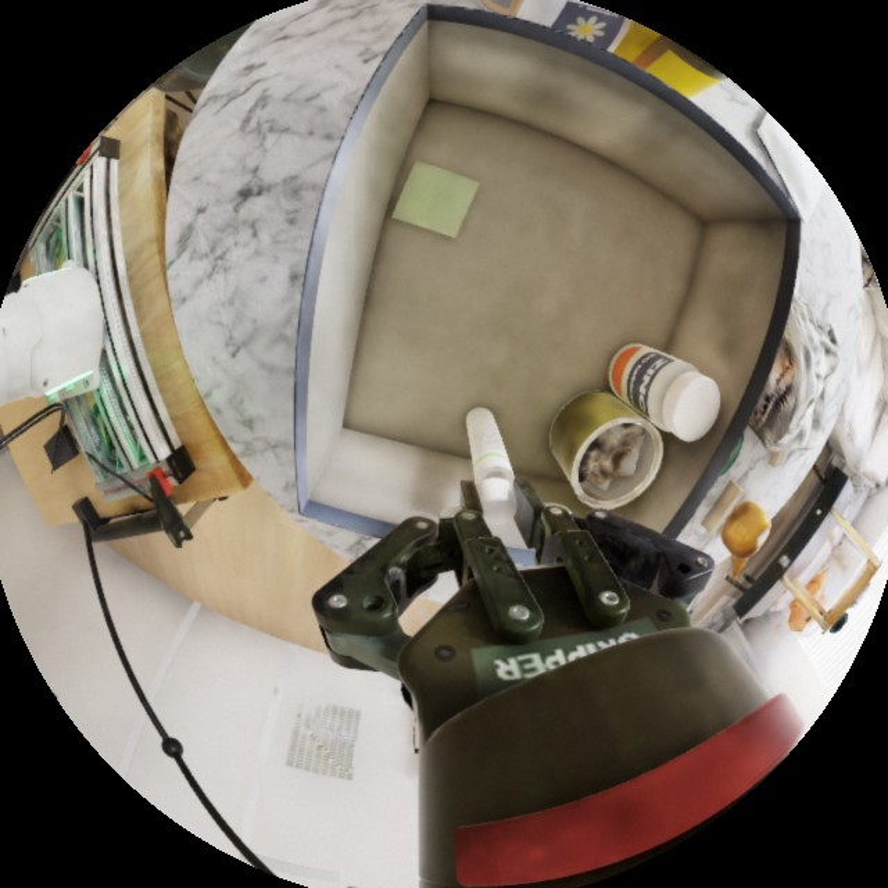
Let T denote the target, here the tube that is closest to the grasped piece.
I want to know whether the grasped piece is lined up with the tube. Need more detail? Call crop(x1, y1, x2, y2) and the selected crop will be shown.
crop(430, 410, 570, 550)
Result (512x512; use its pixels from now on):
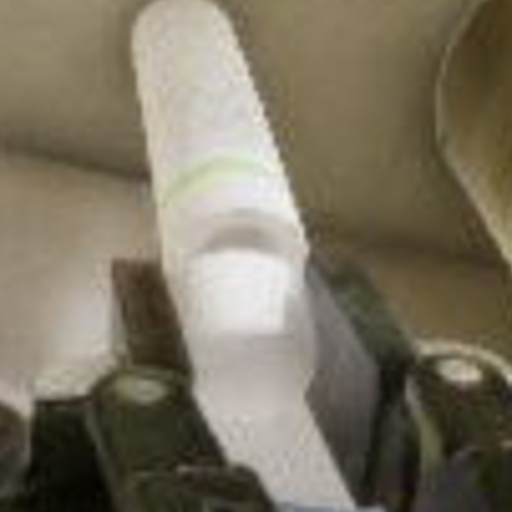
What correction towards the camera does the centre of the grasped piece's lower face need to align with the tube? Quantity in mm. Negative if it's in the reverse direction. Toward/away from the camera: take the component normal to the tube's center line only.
-5
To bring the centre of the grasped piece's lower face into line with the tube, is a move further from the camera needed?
Yes
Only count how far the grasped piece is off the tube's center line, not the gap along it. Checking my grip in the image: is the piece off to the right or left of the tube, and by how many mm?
Left, 3 mm
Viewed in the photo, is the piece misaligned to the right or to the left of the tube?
Left
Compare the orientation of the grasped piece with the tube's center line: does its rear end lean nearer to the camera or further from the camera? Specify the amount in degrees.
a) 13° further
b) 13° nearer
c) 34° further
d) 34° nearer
a
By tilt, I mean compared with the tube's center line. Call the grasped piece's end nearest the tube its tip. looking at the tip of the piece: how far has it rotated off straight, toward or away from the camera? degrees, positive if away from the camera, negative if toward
-13°
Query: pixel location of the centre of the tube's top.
[238, 267]
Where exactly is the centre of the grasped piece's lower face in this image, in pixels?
[226, 304]
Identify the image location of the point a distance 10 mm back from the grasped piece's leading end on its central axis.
[234, 357]
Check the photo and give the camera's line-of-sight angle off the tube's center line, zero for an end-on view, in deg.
35
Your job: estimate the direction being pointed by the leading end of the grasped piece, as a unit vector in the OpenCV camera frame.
[-0.01, -0.65, 0.76]
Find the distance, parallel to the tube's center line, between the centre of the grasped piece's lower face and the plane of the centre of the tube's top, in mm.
15 mm
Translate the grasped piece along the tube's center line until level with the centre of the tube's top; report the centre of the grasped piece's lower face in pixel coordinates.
[214, 249]
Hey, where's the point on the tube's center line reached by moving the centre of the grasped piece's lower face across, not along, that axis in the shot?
[252, 322]
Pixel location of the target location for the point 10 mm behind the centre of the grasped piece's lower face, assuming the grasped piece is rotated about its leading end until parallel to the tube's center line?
[235, 345]
